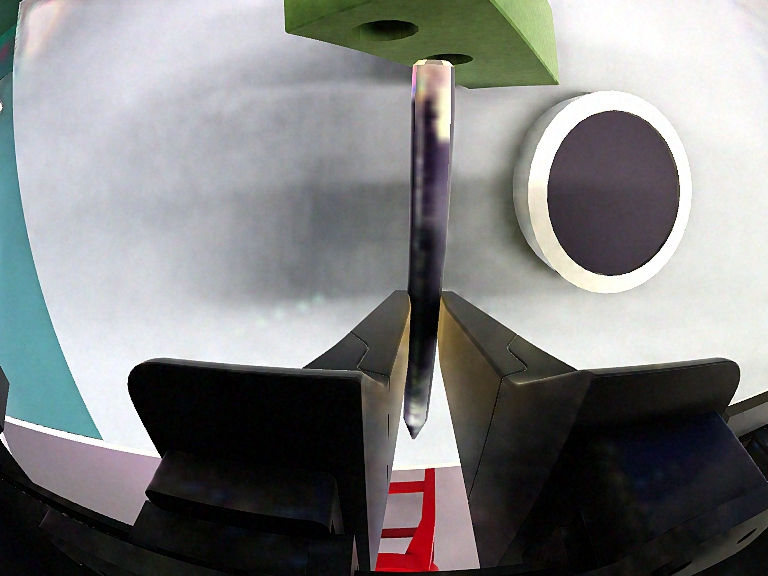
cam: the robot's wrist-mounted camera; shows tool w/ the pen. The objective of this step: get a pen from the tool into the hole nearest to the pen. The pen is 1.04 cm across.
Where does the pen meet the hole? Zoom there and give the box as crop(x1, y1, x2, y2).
crop(300, 0, 540, 240)
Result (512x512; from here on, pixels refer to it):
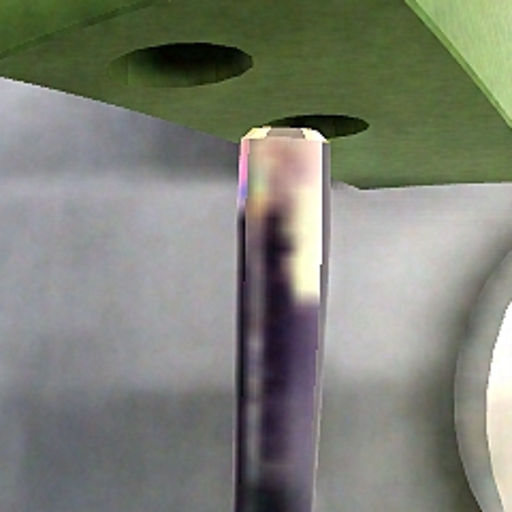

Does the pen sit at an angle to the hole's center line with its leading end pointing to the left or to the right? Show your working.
Leading end at [285, 130]
30 mm back along its center line: [277, 394]
If it were straight, that would be at [302, 400]
The difference has a component of 22.4 px to the left
At about 8.96 px/mm, that's 22.4 / 8.96 = 2.5 mm
Its rear end leans asin(2.5 / 30) = 5° that way, so its leading end points to the right
Answer: Right

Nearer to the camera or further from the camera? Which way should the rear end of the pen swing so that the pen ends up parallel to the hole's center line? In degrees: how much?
Nearer, 8°

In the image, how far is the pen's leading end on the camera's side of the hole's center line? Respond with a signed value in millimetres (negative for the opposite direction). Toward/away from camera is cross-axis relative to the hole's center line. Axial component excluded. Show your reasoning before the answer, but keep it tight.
Leading end at [285, 130], hole at [179, 67]
Gap along the axis ≈ 8.4 mm
Pushed straight in, it lands at [279, 60]
Its miss has a component of 0.6 px nearer to the camera
Scale that way ≈ 2.78 px/mm
Offset = 0.6 / 2.78 = 0.2 mm
Answer: +0.2

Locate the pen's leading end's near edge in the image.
[287, 126]

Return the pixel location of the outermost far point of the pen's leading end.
[283, 135]

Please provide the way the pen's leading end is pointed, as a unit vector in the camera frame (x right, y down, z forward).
[0.00, -0.88, -0.47]

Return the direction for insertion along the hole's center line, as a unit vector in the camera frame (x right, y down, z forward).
[-0.07, -0.94, -0.34]

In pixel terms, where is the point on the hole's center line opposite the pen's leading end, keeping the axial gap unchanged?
[184, 137]
